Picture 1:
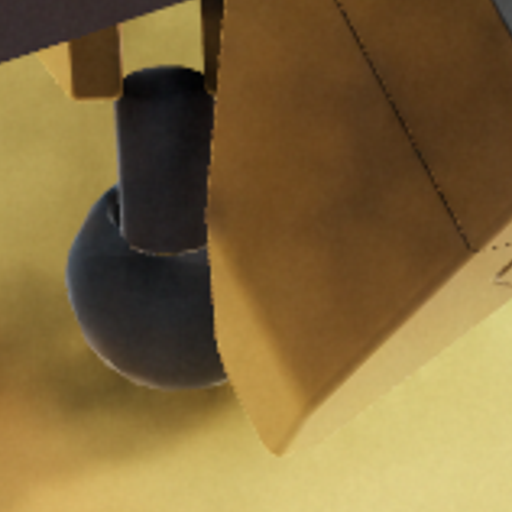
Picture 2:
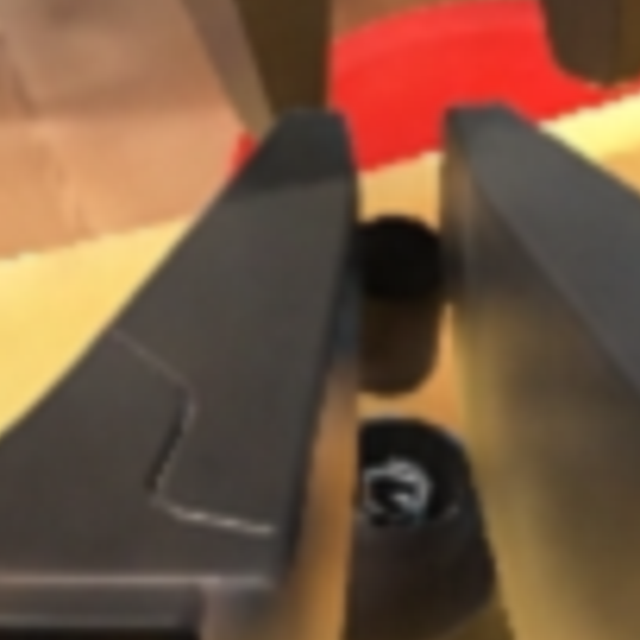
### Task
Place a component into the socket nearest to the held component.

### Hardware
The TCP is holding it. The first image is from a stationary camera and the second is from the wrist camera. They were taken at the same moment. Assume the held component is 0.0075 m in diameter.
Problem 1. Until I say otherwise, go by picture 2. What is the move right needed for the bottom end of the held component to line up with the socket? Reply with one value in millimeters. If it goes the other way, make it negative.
+2
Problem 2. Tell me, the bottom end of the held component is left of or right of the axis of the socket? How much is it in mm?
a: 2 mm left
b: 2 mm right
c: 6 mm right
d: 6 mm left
a
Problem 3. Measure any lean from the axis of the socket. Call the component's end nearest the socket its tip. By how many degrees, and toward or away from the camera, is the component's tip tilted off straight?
12.5 degrees, away from the camera.
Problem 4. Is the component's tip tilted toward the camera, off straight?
No.
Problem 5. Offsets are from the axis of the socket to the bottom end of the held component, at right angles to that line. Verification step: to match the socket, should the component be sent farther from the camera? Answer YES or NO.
NO
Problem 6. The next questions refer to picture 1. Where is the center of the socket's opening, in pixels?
(167, 200)
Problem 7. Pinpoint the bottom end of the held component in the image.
(172, 237)
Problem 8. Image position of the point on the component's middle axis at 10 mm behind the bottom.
(165, 115)
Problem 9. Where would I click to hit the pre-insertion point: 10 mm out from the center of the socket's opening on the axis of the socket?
(149, 93)
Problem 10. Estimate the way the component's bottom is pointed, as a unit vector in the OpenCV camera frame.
[0.05, 0.91, 0.42]
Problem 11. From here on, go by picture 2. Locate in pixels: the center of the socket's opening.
(398, 472)
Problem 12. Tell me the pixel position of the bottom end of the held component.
(385, 356)
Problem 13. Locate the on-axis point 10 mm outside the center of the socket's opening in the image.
(417, 375)
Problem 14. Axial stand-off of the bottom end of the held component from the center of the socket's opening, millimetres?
2 mm
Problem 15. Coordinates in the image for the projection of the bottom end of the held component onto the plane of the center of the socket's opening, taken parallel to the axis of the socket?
(381, 379)
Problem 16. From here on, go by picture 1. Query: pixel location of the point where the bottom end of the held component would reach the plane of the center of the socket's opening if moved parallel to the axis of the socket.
(176, 263)
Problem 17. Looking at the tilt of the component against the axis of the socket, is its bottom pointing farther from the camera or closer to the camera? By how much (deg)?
11.4° closer
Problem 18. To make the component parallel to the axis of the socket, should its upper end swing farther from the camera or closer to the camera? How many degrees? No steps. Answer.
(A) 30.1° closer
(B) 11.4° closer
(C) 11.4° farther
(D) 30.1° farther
B
